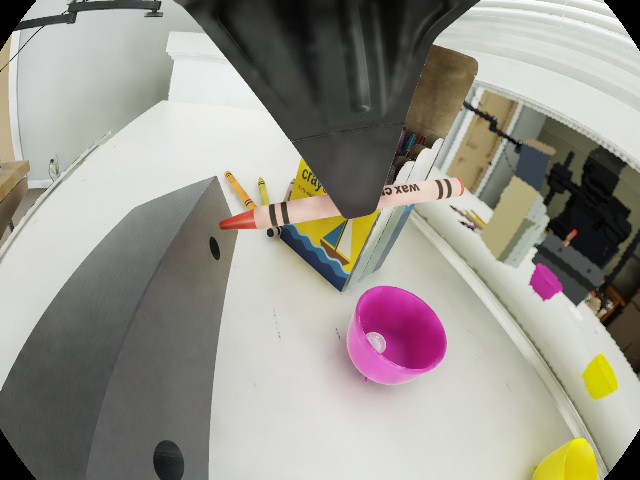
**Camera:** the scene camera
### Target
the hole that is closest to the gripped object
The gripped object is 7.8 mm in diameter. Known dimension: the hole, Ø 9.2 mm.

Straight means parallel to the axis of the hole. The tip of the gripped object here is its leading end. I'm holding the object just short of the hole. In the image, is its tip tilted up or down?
Up
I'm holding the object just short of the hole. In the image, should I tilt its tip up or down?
Down
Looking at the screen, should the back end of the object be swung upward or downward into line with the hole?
upward
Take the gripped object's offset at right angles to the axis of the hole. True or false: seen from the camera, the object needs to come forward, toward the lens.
False
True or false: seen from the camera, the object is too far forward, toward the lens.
True
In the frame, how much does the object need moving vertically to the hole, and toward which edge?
7.3 mm, toward the bottom edge
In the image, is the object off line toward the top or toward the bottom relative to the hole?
Toward the top
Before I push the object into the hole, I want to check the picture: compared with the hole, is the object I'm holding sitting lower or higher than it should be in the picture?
higher
